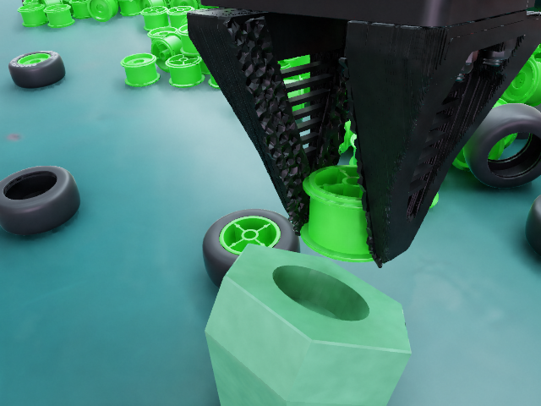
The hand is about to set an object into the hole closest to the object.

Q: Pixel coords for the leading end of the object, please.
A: (350, 239)
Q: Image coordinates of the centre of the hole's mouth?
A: (320, 291)
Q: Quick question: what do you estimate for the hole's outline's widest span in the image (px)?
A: 105 px
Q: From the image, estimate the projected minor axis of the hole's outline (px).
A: 39 px
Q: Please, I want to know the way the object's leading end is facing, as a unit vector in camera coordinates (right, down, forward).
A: [-0.02, 0.91, 0.41]
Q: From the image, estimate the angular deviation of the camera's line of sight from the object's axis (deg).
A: 62 deg
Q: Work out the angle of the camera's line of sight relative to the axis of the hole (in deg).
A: 68 deg
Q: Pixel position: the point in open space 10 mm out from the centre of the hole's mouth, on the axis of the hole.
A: (331, 265)
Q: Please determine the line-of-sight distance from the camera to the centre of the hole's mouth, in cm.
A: 17.9 cm
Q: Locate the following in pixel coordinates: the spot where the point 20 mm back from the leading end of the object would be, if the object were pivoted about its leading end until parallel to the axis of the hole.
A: (372, 186)
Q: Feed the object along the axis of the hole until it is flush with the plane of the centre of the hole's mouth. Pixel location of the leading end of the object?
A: (329, 289)
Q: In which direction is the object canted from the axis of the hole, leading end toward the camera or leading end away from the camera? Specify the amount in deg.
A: away, 13 deg
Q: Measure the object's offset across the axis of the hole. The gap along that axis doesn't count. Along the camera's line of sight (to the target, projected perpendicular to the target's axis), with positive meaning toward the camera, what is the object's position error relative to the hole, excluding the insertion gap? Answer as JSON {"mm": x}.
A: {"mm": -4.4}
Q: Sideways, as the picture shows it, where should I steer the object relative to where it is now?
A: Further left
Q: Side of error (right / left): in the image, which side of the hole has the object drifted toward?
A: Right
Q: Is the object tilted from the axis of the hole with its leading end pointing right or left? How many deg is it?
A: right, 15 deg
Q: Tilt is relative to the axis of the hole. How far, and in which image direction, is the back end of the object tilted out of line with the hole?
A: 15° to the left
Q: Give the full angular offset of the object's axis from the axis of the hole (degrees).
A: 20 deg
